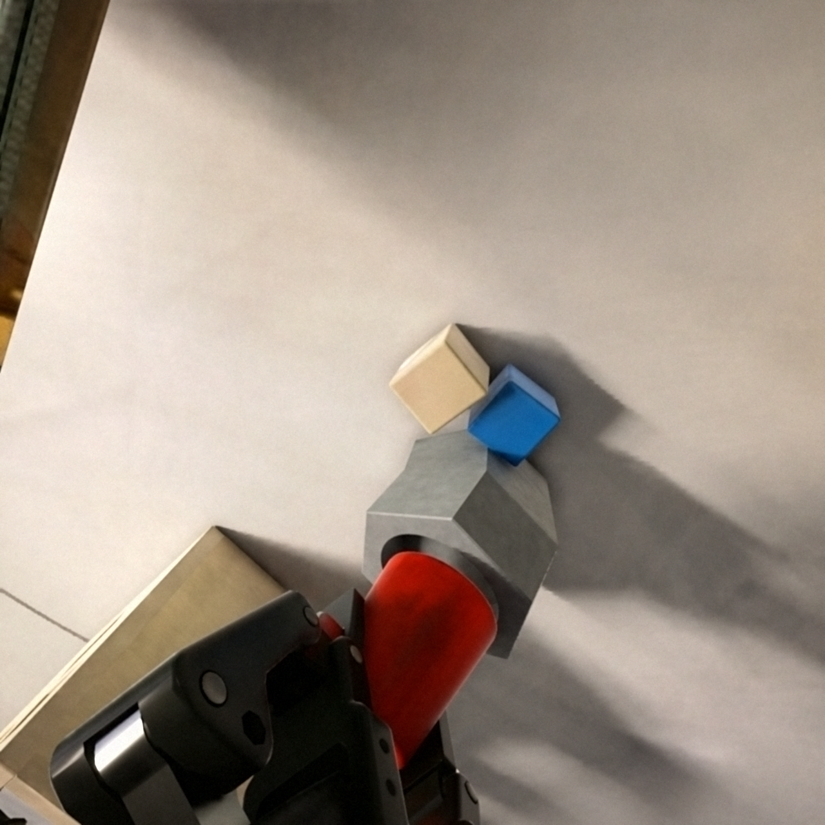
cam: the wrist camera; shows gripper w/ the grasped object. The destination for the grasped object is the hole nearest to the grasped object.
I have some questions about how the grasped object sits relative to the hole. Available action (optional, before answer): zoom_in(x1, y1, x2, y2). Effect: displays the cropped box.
zoom_in(330, 500, 620, 790)
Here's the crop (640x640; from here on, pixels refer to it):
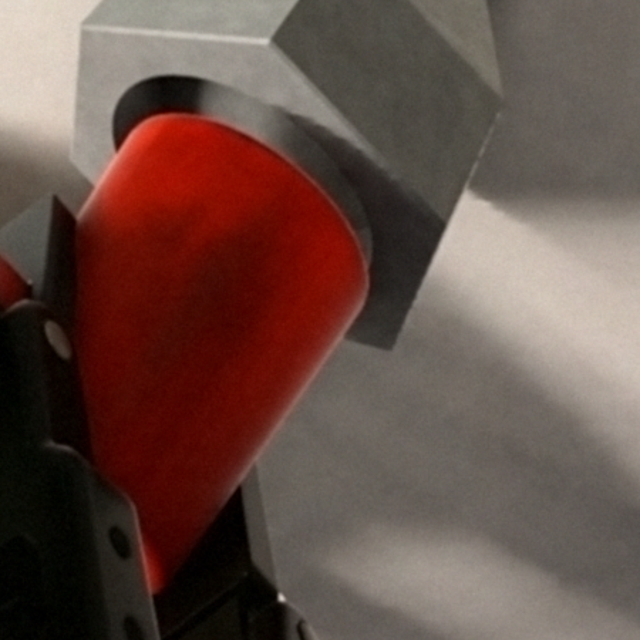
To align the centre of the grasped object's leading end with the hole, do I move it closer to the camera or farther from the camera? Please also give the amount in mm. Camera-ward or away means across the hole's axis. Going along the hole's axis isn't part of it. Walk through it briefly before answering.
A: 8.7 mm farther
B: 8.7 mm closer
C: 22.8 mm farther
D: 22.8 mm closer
Leading end at (244, 215), hole at (234, 190)
Gap along the axis ≈ 8.4 mm
Pushed straight in, it lands at (267, 180)
Its miss has a component of 27.3 px closer to the camera
Scale that way ≈ 3.14 px/mm
Offset = 27.3 / 3.14 = 8.7 mm
=> A
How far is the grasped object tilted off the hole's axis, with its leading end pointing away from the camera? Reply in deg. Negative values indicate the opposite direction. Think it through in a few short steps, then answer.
If it were straight, the grasped object would be seen about 58° from end-on
It's seen about 61° from end-on
Its tail end leans 61 - 58 = 3° farther from the camera, so its leading end points closer to the camera
=> -3
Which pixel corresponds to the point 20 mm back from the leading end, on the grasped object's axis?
(181, 309)
